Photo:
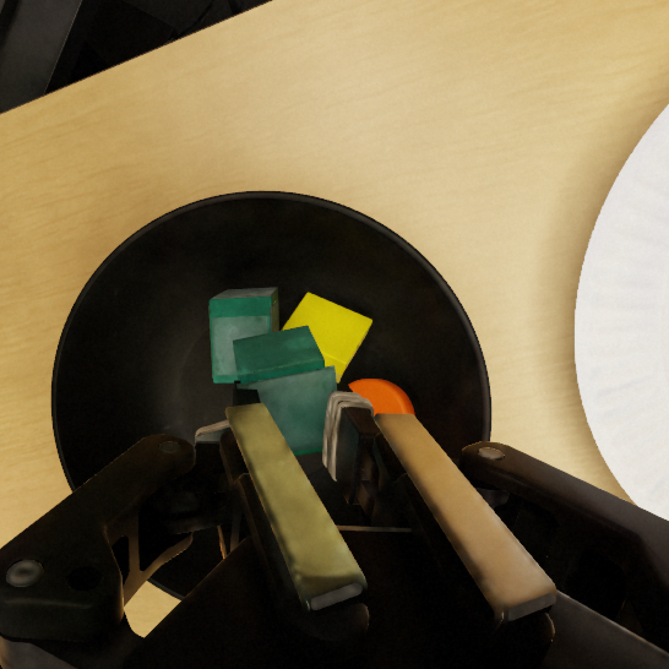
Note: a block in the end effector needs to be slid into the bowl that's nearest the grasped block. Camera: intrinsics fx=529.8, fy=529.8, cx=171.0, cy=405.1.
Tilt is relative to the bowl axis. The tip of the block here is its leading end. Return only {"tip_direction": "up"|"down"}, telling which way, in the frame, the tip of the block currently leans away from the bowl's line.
{"tip_direction": "up"}
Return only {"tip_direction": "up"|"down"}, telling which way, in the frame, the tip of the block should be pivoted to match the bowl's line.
{"tip_direction": "down"}
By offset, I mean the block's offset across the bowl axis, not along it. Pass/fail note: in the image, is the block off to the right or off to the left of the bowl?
Off to the right
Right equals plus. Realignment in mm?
-13.4 mm
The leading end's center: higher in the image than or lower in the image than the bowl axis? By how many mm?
19.6 mm higher
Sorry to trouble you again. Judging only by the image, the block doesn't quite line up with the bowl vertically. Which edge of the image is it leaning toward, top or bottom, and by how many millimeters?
Top, 19.6 mm
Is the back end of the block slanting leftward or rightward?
It slants rightward.
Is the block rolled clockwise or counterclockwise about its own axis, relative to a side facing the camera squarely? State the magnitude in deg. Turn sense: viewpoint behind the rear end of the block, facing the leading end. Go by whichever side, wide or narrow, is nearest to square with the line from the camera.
6° clockwise
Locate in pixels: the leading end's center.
[276, 375]
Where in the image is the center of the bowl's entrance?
[243, 420]
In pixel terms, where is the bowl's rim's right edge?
[482, 435]
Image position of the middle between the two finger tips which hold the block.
[287, 410]
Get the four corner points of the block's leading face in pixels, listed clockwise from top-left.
[232, 339], [307, 323], [318, 409], [248, 421]
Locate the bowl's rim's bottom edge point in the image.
[239, 614]
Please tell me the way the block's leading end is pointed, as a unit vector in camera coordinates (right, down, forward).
[0.05, -0.49, 0.87]
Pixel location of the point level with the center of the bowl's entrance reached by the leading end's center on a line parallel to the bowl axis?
[279, 372]
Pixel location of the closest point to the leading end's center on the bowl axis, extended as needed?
[238, 426]
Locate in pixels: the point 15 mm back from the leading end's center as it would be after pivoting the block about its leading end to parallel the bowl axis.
[271, 380]
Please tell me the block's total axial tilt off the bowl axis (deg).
24
